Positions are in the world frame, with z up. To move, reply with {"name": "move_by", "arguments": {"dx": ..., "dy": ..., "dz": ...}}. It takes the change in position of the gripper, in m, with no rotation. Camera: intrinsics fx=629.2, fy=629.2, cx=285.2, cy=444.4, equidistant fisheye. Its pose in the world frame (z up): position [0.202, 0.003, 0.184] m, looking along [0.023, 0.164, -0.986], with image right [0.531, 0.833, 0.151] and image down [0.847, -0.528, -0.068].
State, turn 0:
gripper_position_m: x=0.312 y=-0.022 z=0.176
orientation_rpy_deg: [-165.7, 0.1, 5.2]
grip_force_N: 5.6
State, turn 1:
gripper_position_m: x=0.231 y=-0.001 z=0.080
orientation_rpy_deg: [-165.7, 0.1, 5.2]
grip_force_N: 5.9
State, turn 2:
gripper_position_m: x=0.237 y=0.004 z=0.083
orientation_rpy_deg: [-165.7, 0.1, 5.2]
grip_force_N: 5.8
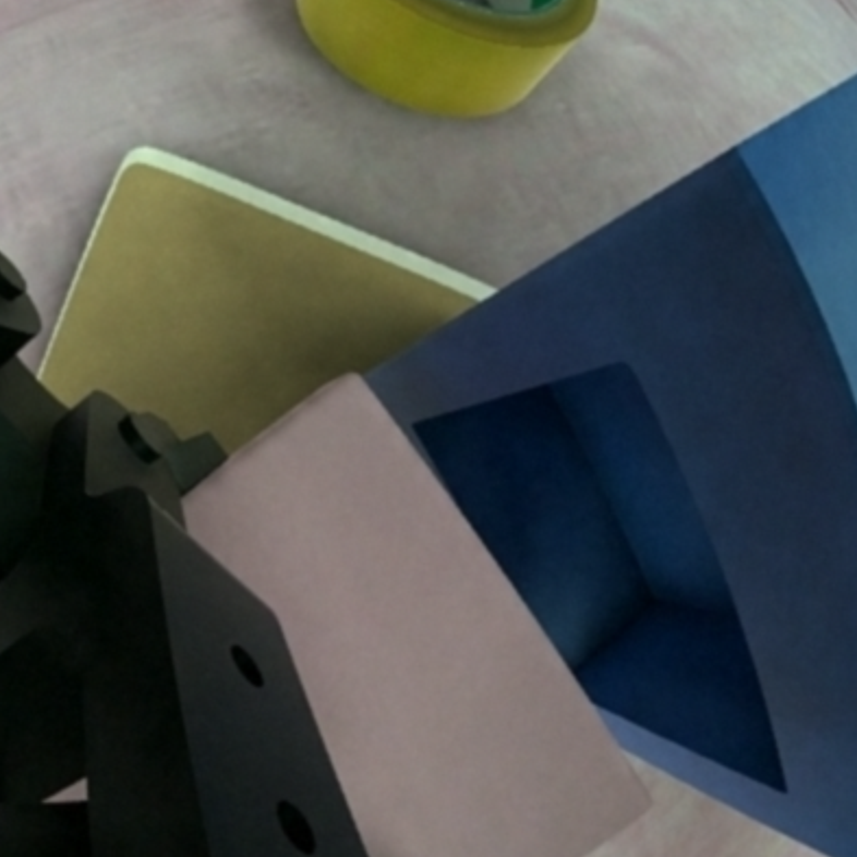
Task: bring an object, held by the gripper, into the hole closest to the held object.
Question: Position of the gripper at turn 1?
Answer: x=0.231 y=-0.001 z=0.080

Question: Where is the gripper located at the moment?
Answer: x=0.237 y=0.004 z=0.083

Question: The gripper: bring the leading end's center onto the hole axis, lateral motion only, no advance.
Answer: {"name": "move_by", "arguments": {"dx": 0.017, "dy": 0.000, "dz": 0.001}}

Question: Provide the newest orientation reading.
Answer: [-165.7, 0.1, 5.2]
